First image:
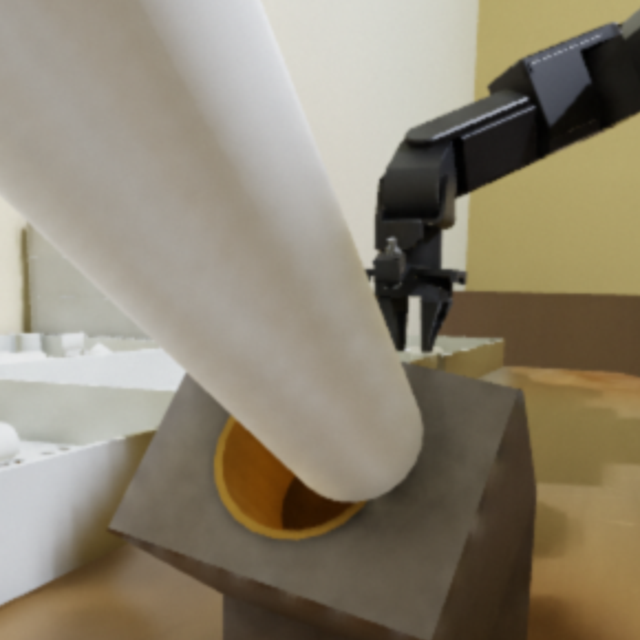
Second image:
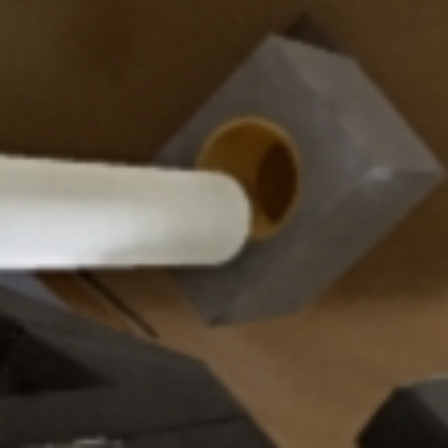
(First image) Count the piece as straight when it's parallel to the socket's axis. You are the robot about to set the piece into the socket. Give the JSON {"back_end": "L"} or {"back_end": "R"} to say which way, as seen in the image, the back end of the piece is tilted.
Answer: {"back_end": "R"}
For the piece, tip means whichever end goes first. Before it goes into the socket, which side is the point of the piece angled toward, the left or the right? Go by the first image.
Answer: It's angled toward the left.
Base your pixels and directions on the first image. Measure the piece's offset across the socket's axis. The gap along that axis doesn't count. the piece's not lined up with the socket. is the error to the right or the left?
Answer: to the right
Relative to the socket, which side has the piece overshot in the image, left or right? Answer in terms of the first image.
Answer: Right
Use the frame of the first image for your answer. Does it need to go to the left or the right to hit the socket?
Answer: left
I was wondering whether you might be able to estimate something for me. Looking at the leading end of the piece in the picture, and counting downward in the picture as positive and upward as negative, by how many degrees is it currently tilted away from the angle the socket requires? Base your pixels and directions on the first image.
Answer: -6°
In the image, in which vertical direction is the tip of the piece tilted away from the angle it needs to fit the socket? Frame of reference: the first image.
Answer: Up
